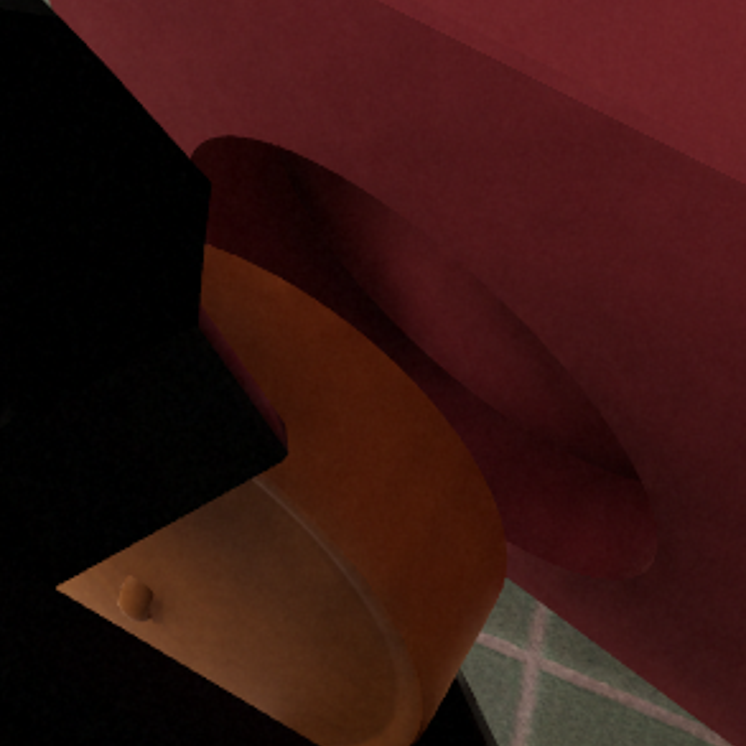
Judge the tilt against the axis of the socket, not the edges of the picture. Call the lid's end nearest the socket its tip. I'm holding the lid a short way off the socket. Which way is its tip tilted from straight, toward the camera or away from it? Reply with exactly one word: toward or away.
away

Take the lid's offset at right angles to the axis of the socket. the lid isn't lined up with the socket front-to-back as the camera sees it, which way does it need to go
forward, toward the camera

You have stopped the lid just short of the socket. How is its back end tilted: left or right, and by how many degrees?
Right, 6°

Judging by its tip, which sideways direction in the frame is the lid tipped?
Left

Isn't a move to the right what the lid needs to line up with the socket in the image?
Yes

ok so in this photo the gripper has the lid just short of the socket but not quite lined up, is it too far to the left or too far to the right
too far to the left

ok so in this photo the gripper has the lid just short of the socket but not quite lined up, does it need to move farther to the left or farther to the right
farther to the right
